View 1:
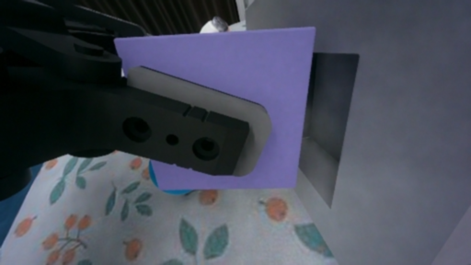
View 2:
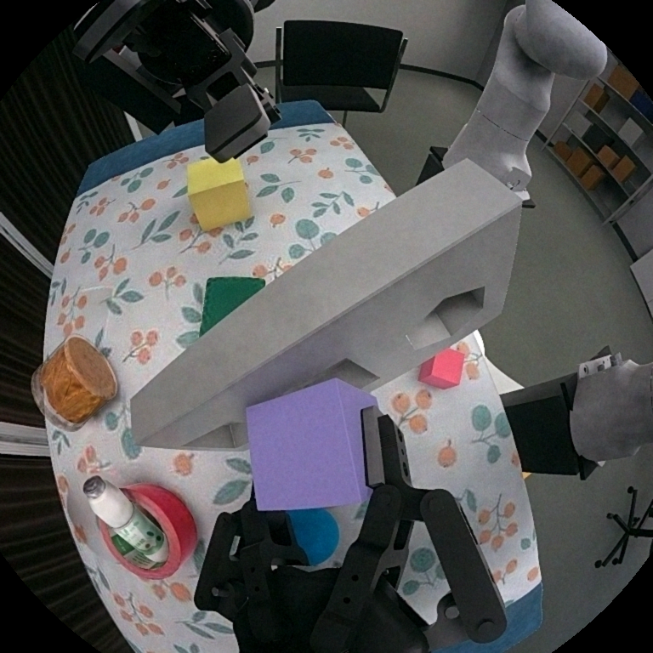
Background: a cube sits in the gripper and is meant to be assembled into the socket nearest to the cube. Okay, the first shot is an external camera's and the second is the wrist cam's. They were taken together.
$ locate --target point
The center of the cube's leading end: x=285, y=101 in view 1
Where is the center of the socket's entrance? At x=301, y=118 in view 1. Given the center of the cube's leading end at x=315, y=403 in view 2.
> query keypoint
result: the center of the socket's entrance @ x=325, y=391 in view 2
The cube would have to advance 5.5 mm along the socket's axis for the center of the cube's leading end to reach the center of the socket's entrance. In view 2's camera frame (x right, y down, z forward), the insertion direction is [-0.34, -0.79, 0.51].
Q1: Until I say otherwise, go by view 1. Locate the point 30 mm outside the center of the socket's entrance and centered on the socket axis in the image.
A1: x=231, y=128
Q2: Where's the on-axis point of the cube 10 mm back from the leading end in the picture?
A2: x=261, y=102
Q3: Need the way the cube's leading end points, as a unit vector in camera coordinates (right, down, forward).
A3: [1.00, -0.03, -0.05]
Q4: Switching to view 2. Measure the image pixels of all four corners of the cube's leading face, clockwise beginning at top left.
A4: x=245, y=407, x=335, y=376, x=376, y=396, x=301, y=419
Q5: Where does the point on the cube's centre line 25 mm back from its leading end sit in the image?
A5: x=323, y=450
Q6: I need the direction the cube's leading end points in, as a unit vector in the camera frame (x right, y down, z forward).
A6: [-0.17, -0.84, 0.51]
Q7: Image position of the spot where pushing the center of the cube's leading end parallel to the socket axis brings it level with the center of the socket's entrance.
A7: x=311, y=393
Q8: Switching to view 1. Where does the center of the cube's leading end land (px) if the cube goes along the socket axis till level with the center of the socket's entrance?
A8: x=297, y=99
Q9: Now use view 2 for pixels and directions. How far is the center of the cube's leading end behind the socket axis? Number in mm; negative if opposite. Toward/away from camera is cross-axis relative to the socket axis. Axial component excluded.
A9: -4
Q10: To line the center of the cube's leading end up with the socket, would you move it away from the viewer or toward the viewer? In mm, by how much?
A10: Away, 4 mm
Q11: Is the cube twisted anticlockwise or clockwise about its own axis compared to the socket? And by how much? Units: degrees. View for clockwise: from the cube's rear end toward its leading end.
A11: 0°
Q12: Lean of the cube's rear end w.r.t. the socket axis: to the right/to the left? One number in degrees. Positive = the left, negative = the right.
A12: 10
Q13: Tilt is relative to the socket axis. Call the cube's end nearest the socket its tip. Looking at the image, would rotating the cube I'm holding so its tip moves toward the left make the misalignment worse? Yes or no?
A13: No
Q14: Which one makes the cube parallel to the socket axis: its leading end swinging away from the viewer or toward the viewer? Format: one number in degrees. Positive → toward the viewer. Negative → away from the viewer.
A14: -1
